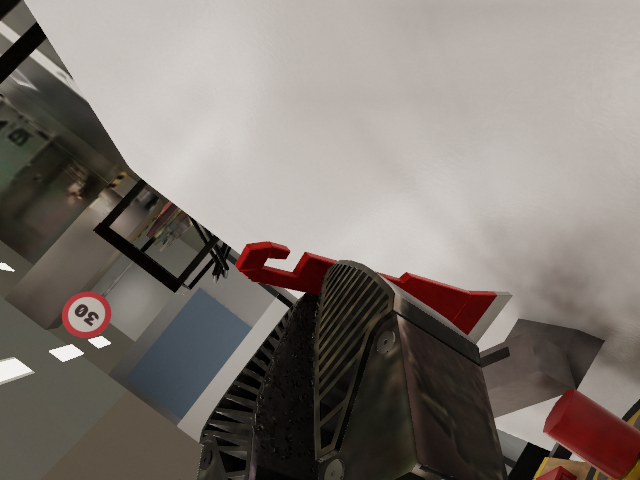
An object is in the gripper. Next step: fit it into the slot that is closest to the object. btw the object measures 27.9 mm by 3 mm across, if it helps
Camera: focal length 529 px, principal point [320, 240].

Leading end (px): [492, 318]
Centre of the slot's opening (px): [480, 363]
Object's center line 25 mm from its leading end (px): [463, 311]
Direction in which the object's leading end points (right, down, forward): [0.70, 0.22, 0.68]
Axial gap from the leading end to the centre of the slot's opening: 2.7 mm
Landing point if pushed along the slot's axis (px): [495, 320]

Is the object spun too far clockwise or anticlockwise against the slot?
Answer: anticlockwise

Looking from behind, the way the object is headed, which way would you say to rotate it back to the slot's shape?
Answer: Clockwise.

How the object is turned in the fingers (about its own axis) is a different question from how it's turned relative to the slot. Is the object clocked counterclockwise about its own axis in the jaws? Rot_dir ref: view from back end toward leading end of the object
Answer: Yes

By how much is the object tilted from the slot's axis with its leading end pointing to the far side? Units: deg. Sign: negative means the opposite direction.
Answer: 16

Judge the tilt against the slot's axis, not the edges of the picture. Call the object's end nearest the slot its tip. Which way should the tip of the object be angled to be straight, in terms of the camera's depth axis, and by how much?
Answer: Toward the camera, 16°

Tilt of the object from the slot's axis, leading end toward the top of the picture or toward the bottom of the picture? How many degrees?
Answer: 8° up
